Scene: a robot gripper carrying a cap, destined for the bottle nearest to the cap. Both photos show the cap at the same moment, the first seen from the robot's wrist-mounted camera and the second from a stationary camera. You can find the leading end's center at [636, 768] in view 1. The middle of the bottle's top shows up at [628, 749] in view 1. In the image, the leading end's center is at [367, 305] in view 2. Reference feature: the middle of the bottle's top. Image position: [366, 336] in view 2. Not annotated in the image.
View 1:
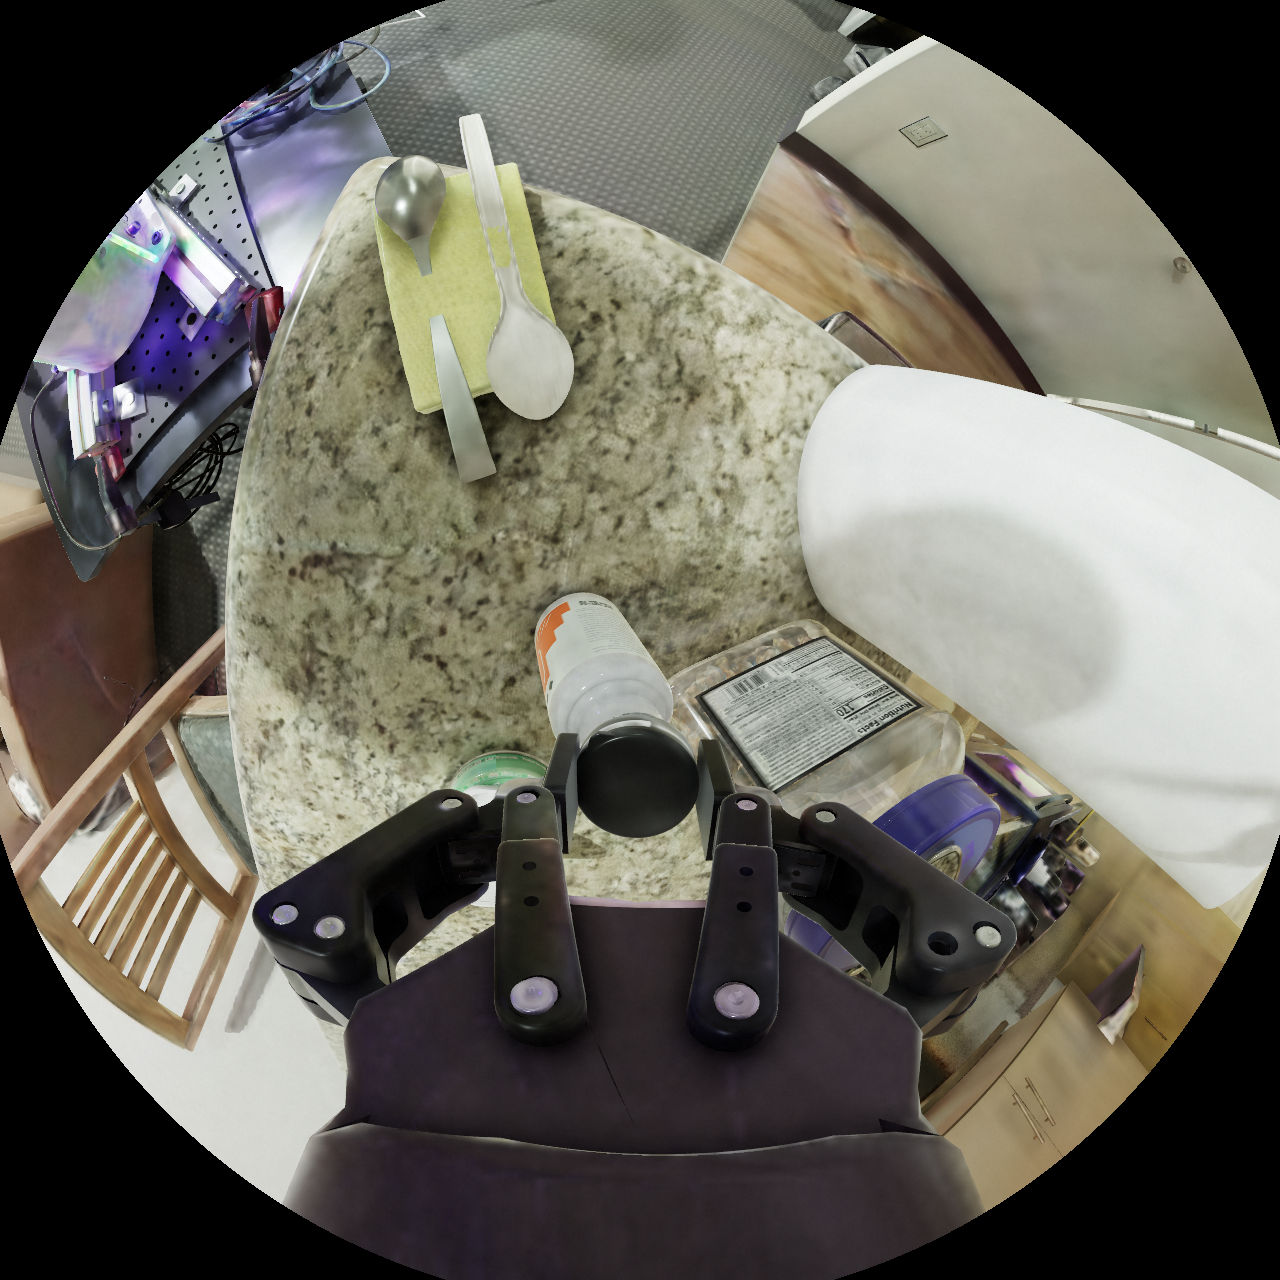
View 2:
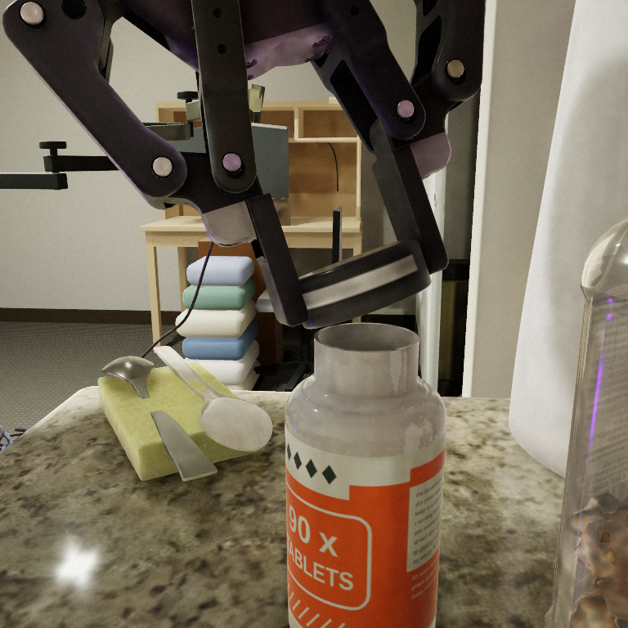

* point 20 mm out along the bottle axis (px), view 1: [645, 786]
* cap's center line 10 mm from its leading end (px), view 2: [356, 273]
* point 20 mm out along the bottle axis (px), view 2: [367, 271]
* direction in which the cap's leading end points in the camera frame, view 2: [0.34, 0.93, 0.09]
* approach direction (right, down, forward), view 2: [0.00, 0.97, 0.25]
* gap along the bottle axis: 1.0 cm
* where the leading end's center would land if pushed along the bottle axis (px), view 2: [366, 336]
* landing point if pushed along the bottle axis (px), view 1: [628, 751]

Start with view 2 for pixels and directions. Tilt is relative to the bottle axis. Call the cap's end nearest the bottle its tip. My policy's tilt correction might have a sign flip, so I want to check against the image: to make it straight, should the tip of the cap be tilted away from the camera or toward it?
The tip should be tilted away from the camera.

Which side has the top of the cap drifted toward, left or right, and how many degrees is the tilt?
Left, 21°

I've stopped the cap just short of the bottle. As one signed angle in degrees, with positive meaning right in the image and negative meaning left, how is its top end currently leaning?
-21°

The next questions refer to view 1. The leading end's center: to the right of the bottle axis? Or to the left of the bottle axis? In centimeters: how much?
0.0 cm

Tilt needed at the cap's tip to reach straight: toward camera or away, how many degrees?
Toward, 18°
